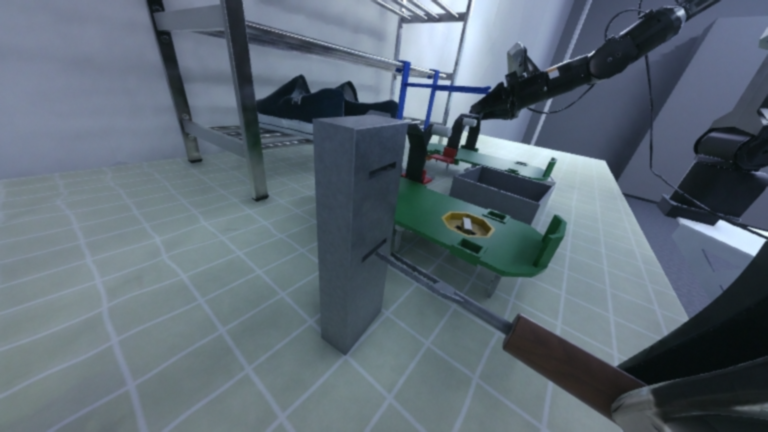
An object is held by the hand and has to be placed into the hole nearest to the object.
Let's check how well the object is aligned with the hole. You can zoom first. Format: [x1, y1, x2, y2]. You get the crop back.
[310, 120, 570, 380]
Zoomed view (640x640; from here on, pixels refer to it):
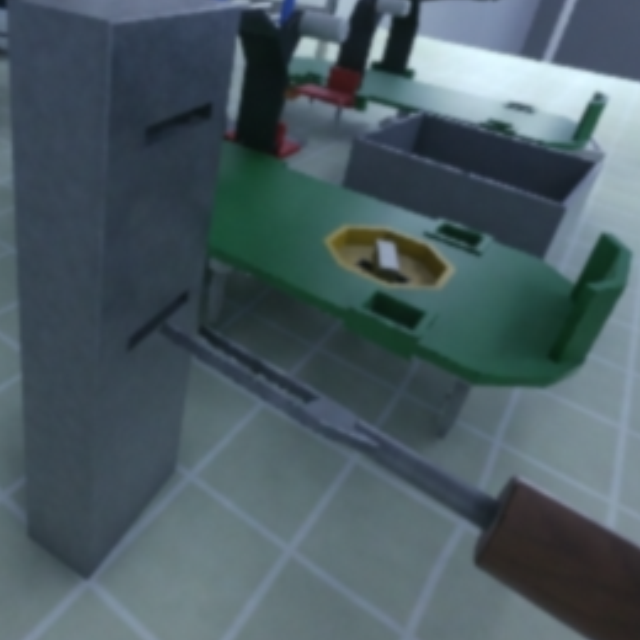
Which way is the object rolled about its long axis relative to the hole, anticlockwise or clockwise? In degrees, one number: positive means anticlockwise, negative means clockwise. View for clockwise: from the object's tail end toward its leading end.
-31
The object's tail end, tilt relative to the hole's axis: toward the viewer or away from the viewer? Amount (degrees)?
3° toward
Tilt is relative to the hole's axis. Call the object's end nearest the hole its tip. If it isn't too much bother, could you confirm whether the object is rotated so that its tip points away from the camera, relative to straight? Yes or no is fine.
Yes
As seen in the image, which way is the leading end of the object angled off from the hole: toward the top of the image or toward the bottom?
top
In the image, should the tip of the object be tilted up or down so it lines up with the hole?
down
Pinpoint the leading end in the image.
(181, 327)
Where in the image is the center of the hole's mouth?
(160, 318)
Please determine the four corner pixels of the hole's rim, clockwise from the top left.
(130, 337), (188, 289), (186, 301), (128, 351)
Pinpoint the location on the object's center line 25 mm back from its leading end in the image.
(269, 381)
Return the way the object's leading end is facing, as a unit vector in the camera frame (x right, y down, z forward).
[-0.78, -0.40, 0.48]
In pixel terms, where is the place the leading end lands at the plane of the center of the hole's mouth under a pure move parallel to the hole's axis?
(161, 317)
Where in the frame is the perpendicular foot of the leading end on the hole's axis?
(181, 328)
